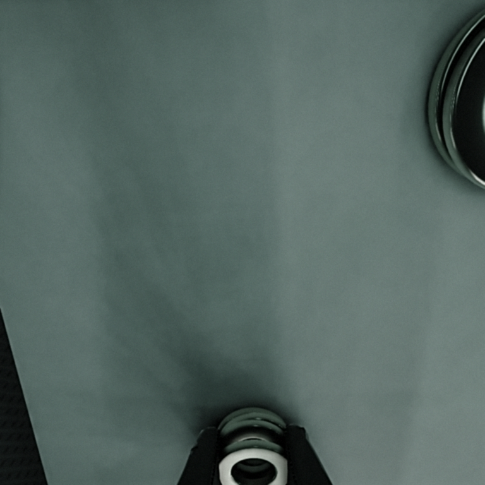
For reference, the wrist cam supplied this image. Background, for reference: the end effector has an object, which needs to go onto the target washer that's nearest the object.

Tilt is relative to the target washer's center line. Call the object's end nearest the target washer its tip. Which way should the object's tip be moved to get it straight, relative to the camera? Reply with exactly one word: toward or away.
away
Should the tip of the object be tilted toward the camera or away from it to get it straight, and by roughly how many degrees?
Away from the camera, 9°
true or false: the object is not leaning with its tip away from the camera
true
